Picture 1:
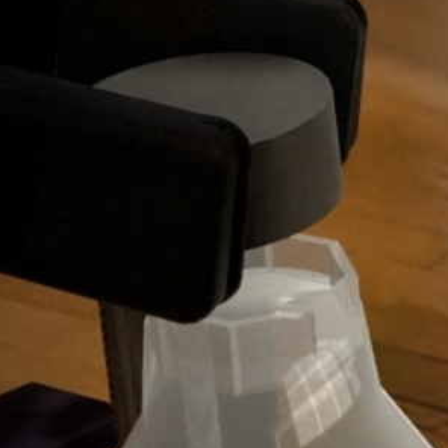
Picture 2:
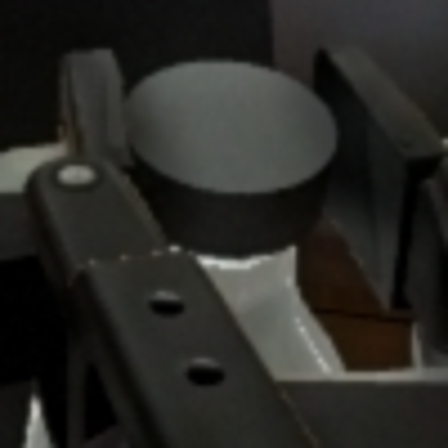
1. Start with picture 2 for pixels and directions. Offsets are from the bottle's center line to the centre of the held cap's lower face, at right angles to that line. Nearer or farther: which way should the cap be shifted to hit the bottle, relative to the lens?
Farther
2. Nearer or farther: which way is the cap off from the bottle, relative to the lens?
Nearer
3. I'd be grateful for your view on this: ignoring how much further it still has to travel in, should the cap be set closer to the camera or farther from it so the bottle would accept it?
farther
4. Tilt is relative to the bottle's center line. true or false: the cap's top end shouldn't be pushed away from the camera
false
